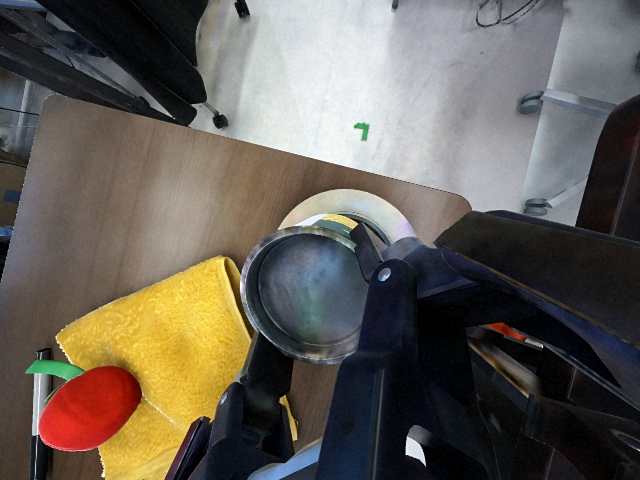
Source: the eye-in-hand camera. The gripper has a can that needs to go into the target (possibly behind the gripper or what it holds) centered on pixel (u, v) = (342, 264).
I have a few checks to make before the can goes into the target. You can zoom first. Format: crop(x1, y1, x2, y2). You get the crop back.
crop(240, 120, 470, 350)
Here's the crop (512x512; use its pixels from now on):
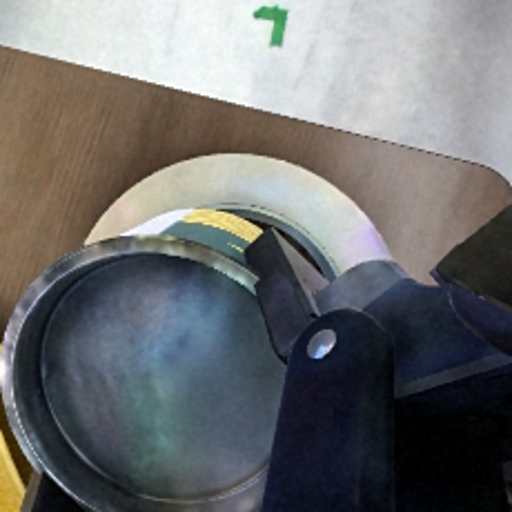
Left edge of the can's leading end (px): (103, 306)
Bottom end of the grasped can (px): (198, 310)

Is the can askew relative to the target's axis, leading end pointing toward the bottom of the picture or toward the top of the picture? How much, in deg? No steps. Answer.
14° up

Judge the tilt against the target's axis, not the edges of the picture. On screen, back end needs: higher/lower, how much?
Higher, 14°
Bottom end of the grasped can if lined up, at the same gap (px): (226, 326)
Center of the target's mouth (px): (227, 322)
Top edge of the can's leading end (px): (194, 208)
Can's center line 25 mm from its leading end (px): (183, 341)
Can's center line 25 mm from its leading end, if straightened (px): (189, 318)
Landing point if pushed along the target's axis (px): (202, 307)
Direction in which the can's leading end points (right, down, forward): [0.20, -0.24, 0.95]

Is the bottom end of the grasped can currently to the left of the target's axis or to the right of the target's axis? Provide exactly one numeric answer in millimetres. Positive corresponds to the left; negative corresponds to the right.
8.5

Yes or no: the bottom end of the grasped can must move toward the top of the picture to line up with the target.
No

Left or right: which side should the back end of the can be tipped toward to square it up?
Right

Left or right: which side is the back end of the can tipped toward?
Left
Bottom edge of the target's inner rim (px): (227, 437)

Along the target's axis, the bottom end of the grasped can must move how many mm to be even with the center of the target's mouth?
Hard to tell from nearly end-on: about 1 to 17 mm. A look from the side would settle it.
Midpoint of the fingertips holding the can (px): (179, 350)
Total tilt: 14°
